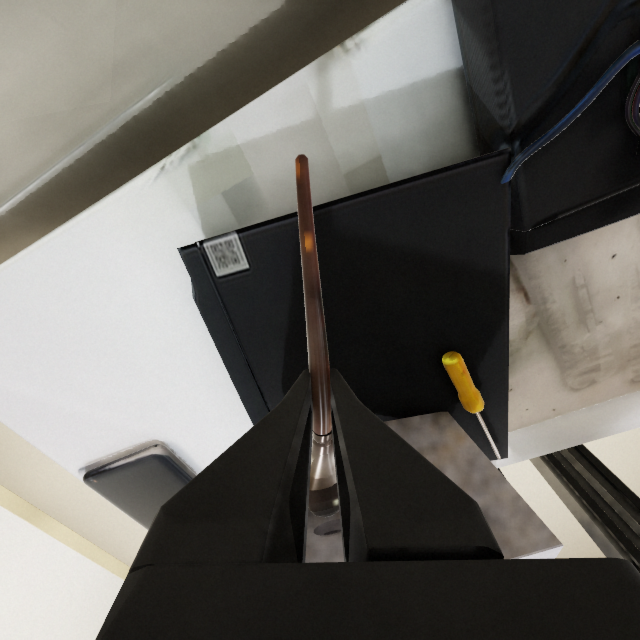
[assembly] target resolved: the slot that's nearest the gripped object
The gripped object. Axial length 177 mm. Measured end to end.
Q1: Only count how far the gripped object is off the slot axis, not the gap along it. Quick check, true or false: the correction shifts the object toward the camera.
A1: True

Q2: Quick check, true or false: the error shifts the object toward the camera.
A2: False

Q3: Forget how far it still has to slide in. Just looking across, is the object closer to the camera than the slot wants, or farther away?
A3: farther away

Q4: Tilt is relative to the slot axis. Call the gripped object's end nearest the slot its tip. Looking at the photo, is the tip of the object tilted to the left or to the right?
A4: To the right.

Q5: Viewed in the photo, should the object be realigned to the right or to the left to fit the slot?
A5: Right

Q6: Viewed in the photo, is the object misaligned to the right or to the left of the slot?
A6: Left

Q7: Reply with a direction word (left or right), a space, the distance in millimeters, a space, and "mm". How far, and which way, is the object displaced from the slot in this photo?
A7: left 2.0 mm
